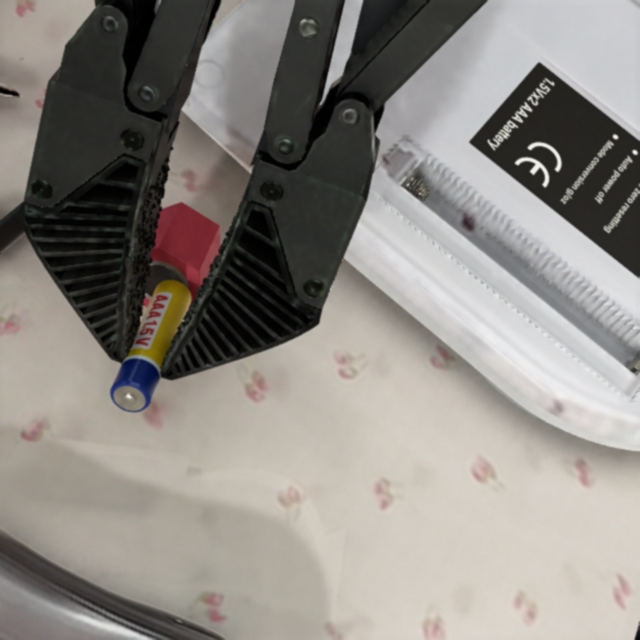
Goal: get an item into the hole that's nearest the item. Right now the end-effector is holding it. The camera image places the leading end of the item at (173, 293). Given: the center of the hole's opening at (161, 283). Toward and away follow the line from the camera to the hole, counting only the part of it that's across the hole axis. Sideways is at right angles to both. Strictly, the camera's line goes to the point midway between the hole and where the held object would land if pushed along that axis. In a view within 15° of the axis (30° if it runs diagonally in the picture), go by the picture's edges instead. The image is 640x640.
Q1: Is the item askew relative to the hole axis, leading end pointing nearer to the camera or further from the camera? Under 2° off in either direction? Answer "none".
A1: Further
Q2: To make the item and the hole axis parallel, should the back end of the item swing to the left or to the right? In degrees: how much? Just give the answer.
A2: 1° left
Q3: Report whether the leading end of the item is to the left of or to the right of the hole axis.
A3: Right
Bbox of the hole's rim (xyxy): [139, 265, 183, 301]
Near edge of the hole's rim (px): (168, 267)
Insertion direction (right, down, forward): [0.19, -0.64, 0.74]
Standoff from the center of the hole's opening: 2 mm
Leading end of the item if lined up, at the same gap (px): (158, 288)
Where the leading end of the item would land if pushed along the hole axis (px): (176, 288)
